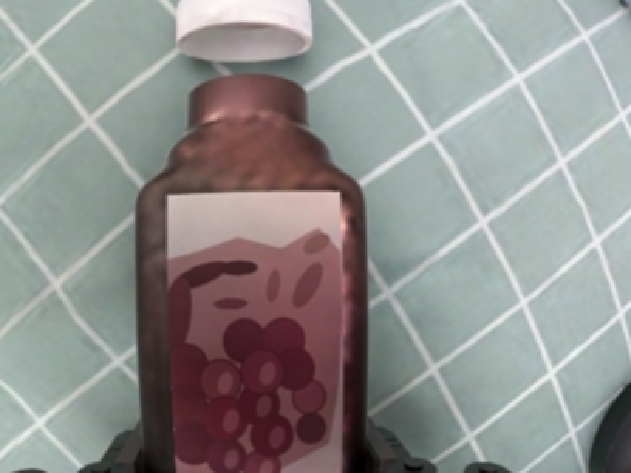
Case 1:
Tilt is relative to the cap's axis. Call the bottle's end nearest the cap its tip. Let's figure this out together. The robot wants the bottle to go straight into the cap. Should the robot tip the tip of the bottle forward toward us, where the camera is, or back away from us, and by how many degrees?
Forward toward us, 13.7 degrees.

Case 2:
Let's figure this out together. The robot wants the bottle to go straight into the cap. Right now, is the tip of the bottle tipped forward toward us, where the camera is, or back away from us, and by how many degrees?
Back away from us, 13.7 degrees.

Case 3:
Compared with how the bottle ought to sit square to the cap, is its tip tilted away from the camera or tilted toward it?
Away from the camera
